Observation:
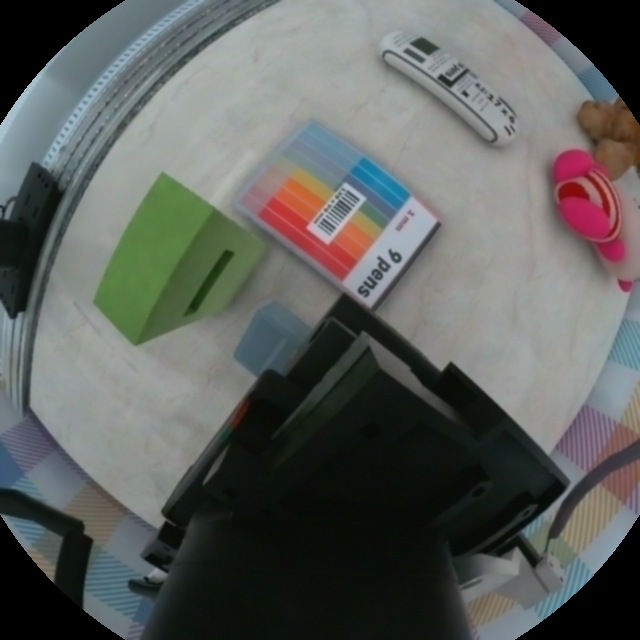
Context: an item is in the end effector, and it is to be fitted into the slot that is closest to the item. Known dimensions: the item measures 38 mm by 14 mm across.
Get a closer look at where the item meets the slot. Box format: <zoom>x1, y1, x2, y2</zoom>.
<zoom>100, 200, 290, 390</zoom>
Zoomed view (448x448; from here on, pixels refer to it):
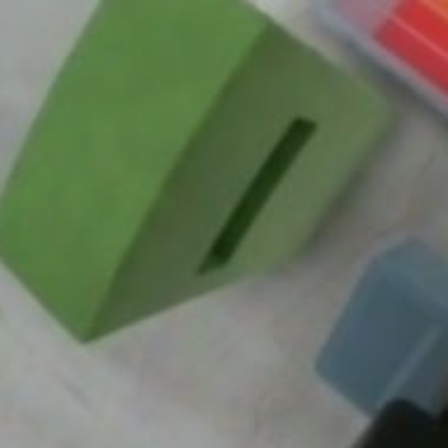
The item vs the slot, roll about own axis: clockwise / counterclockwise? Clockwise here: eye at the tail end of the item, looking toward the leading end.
Counterclockwise
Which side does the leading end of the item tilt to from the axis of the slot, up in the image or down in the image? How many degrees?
Up, 1.9°
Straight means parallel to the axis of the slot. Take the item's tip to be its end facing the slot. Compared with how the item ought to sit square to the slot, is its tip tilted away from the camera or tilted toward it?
Away from the camera
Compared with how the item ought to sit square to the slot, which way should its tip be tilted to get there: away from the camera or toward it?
Toward it
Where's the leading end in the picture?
[354, 301]
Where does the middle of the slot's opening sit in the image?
[256, 197]
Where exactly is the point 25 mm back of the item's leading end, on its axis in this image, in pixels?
[446, 375]
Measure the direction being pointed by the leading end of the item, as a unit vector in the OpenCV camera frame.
[-0.79, -0.62, -0.01]
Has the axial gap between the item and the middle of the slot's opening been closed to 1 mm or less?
No
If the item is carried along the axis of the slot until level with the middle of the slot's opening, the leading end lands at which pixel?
[242, 214]
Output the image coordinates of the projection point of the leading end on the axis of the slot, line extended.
[367, 283]
